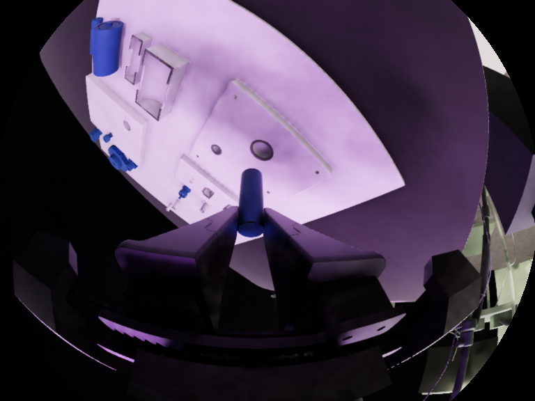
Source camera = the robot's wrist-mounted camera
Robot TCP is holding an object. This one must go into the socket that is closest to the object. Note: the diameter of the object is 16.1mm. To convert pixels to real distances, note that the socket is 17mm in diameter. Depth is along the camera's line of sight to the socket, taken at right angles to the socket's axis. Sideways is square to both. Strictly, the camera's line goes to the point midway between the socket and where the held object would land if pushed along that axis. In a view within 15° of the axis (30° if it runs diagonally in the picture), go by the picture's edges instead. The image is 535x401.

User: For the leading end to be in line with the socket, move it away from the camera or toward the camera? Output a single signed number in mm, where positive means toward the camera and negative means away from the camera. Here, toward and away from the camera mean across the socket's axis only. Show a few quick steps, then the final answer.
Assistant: Leading end at (251, 176), socket at (261, 150)
Gap along the axis ≈ 29.4 mm
Pushed straight in, it lands at (265, 154)
Its miss has a component of 0.9 px away from the camera
Scale that way ≈ 0.86 px/mm
Offset = 0.9 / 0.86 = 1.0 mm
Answer: 1.0

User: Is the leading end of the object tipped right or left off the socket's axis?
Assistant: left

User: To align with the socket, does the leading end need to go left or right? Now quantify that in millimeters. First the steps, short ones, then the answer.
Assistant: Leading end at (251, 176), socket at (261, 150)
Gap along the axis ≈ 29.4 mm
Pushed straight in, it lands at (265, 154)
Its miss has a component of 5.5 px right
Scale that way ≈ 1.16 px/mm
Offset = 5.5 / 1.16 = 4.7 mm
Answer: 4.7 mm left

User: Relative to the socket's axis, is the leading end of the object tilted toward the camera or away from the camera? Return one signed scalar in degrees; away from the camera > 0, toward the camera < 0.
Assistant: 15
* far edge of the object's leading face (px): (248, 183)
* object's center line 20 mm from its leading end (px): (251, 194)
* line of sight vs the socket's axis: 42°
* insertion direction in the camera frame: [0.35, -0.73, 0.59]
